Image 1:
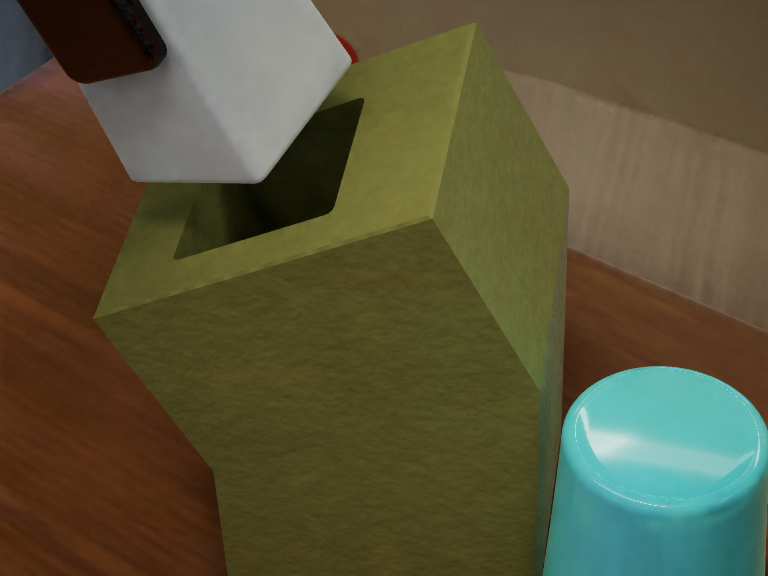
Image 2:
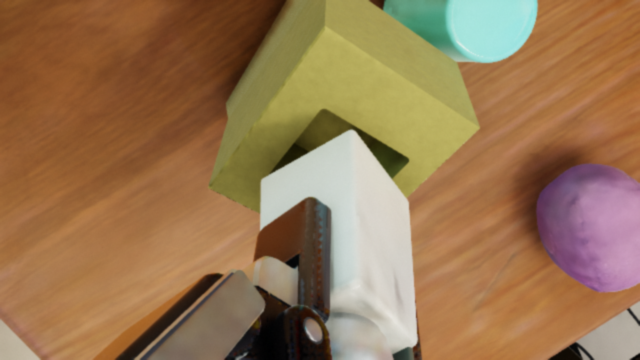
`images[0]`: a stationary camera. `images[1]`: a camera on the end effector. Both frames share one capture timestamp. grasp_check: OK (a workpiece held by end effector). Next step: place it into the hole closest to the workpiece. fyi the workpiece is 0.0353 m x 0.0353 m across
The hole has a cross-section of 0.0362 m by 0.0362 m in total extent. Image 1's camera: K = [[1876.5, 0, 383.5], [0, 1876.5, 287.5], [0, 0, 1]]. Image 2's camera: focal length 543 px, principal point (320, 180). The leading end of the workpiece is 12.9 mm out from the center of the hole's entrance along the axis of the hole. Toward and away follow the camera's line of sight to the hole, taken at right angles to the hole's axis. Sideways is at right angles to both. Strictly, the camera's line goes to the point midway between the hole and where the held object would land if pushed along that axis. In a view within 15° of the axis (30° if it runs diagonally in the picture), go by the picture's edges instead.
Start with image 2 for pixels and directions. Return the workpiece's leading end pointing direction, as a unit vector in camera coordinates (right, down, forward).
[0.01, -0.61, 0.79]
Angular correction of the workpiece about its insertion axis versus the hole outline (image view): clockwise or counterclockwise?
counterclockwise
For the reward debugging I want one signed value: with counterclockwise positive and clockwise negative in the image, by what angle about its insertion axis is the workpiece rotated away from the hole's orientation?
-22°
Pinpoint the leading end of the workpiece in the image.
(335, 190)
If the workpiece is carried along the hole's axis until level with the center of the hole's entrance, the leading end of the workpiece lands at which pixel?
(335, 166)
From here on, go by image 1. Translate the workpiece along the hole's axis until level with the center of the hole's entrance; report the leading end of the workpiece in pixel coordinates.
(276, 172)
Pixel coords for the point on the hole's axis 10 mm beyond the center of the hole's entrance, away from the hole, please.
(244, 139)
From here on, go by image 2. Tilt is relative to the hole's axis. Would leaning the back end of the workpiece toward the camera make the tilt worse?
Yes
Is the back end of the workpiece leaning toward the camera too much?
Yes
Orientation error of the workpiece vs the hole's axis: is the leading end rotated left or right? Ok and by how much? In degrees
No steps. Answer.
left, 1°
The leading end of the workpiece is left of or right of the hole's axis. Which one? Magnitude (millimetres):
left, 0.2 mm
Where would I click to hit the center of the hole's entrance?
(336, 169)
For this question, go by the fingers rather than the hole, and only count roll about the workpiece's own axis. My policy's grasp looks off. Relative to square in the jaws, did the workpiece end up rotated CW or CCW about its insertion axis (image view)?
CW
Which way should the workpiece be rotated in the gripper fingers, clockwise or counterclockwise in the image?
Counterclockwise
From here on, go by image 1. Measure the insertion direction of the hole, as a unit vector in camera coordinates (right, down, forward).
[0.46, 0.70, 0.55]
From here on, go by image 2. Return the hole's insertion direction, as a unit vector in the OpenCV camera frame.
[0.03, -0.63, 0.77]
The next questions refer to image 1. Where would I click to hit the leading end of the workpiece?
(243, 123)
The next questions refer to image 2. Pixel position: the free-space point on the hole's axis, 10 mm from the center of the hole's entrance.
(336, 188)
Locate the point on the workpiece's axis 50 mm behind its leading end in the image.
(339, 315)
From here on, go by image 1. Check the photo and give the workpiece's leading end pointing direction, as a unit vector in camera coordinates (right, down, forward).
[0.43, 0.71, 0.56]
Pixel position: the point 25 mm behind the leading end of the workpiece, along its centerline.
(179, 21)
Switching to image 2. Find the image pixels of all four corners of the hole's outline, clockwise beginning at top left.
(322, 106), (411, 159), (348, 222), (264, 179)
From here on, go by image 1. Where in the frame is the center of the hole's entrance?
(270, 177)
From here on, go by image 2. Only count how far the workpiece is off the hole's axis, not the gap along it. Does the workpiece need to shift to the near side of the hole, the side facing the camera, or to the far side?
far
